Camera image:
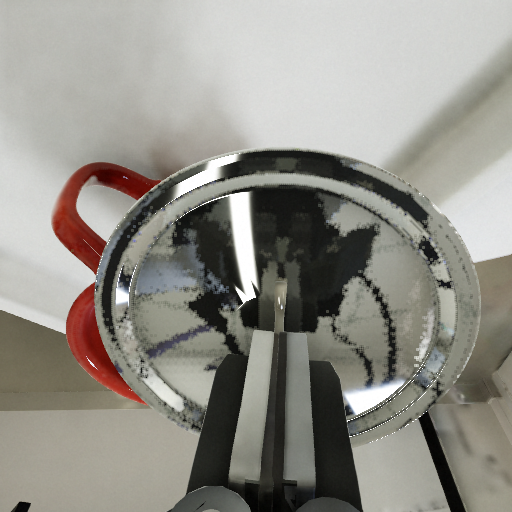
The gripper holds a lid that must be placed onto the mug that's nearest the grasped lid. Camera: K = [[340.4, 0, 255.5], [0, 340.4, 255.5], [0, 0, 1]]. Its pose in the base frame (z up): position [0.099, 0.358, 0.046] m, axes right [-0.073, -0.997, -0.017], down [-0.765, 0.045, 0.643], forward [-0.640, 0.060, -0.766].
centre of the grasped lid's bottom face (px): (278, 330)
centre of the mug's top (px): (195, 358)
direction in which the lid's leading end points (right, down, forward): [0.08, -0.46, 0.89]
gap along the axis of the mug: 12.3 mm
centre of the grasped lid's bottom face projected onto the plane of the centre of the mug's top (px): (276, 298)
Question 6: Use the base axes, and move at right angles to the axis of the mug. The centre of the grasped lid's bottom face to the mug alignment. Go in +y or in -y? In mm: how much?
+y, 31.4 mm
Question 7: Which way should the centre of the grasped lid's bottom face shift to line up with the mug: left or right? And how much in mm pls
left, 25.7 mm
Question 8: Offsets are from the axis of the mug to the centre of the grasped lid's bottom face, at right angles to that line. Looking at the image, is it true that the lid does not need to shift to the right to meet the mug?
Yes
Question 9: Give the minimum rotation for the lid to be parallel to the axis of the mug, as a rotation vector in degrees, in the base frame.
[3, -13, 0]
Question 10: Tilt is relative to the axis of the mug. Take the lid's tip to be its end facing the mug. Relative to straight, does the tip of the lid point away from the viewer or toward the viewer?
away
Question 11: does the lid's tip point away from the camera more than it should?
yes
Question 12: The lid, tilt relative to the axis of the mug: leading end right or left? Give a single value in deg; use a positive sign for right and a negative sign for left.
5.1
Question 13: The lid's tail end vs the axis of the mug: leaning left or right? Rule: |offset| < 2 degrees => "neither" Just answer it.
left
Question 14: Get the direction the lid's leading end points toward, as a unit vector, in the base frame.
[-0.22, -0.05, -0.97]
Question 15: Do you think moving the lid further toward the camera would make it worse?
Yes
